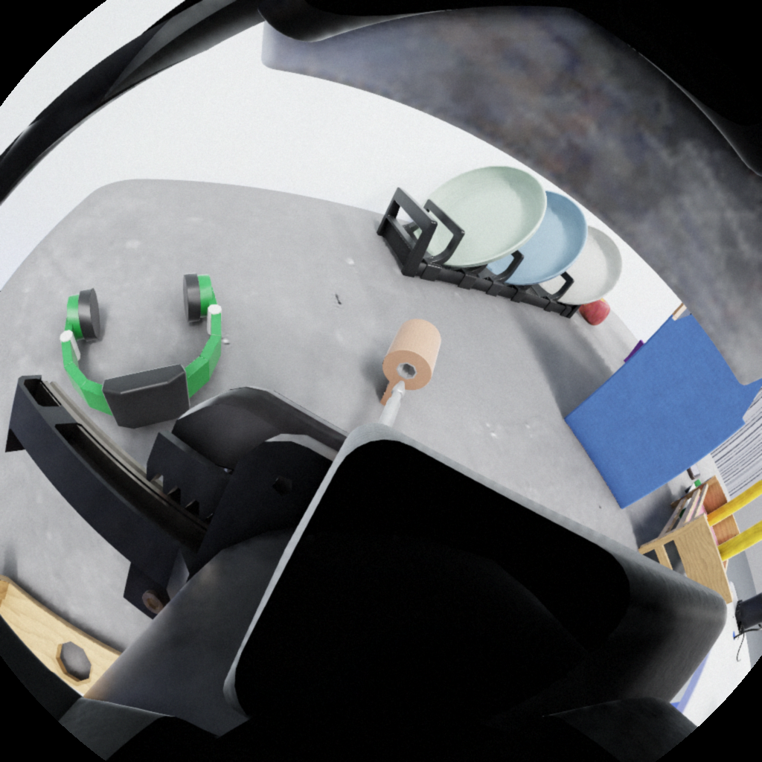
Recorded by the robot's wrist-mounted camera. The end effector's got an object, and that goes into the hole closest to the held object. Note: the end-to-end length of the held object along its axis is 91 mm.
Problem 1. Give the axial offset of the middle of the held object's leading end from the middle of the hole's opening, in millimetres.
13.9 mm
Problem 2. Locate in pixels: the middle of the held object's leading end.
[402, 382]
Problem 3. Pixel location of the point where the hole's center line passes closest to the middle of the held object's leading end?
[401, 385]
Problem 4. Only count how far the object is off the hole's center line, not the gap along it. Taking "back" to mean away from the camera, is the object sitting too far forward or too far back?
too far forward
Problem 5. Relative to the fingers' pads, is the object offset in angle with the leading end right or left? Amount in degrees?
Left, 0.8 degrees
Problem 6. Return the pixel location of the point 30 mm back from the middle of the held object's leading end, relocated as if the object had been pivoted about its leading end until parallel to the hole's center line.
[388, 418]
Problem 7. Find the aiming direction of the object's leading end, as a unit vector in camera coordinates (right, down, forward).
[0.30, -0.62, 0.72]
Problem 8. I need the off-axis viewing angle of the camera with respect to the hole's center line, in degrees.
40.1 degrees
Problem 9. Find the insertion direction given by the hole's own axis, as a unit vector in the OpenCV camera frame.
[0.29, -0.63, 0.73]
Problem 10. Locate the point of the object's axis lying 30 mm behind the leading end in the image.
[387, 418]
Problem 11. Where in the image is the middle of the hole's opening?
[406, 370]
